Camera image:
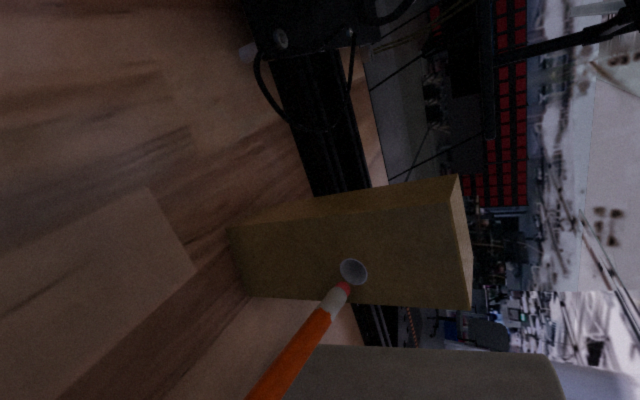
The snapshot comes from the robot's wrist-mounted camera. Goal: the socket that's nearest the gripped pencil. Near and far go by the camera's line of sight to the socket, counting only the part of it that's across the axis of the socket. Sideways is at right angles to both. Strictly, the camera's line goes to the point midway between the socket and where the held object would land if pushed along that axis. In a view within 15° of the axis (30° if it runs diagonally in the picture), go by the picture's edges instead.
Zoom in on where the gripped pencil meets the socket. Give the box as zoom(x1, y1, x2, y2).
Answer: zoom(290, 240, 400, 350)
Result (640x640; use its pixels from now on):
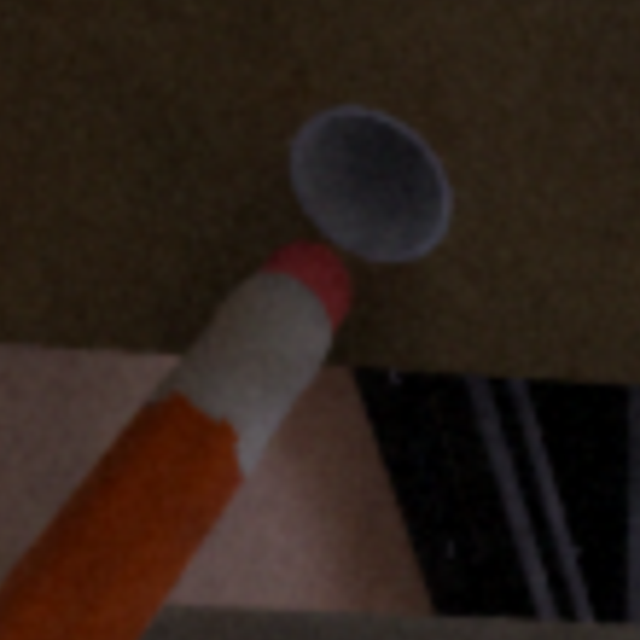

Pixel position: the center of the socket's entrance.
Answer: (368, 184)

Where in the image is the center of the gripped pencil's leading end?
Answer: (314, 275)

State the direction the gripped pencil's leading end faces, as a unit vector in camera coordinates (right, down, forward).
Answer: [0.45, -0.26, 0.85]

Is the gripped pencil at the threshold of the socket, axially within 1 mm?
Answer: No

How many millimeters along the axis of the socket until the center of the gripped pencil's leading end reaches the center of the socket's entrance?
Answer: 4 mm

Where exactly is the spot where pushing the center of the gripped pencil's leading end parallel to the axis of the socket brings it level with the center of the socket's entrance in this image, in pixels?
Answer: (334, 247)

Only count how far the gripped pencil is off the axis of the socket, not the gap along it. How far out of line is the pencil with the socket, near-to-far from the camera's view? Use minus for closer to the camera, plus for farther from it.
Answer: +6 mm

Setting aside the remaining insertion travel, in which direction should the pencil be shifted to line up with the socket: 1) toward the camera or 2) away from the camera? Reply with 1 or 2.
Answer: 1

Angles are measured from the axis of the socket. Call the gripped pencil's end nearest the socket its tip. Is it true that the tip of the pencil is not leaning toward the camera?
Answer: Yes

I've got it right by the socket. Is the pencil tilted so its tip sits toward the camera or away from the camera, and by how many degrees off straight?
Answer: Tip away from the camera, 2.7°
